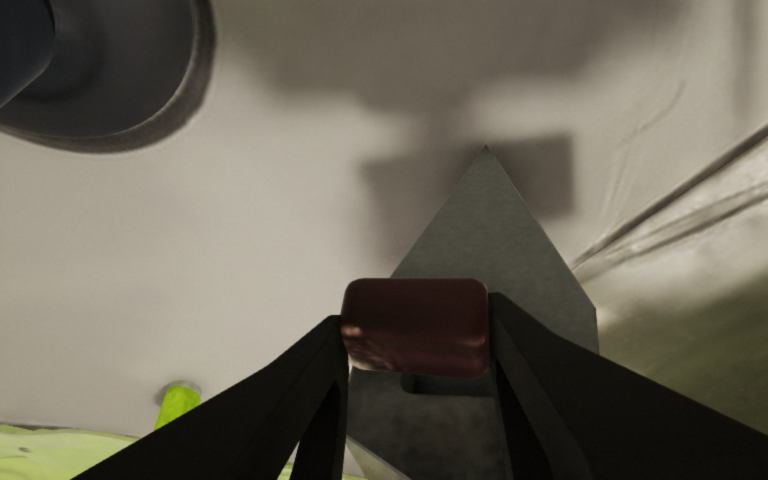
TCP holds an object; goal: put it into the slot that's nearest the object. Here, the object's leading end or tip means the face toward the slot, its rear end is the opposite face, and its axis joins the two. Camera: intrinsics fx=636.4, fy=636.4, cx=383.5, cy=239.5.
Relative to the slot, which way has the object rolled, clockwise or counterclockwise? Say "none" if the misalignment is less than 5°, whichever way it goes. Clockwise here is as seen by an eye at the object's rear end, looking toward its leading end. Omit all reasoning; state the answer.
none

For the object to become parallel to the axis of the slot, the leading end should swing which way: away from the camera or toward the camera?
Toward

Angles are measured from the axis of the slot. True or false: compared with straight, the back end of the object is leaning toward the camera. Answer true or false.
true

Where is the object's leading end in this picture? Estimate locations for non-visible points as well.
(420, 348)

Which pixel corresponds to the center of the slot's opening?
(469, 367)

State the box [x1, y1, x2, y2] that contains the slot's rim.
[397, 339, 540, 398]

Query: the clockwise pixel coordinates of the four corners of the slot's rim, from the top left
(406, 340), (539, 339), (540, 398), (397, 396)

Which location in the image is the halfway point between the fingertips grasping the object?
(416, 328)

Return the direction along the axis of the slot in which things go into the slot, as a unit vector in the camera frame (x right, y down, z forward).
[0.24, 0.67, 0.70]

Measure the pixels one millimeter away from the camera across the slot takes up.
3.5

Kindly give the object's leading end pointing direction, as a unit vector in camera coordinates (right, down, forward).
[0.24, 0.53, 0.81]

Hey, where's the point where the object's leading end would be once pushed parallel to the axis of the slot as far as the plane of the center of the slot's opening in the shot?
(431, 378)
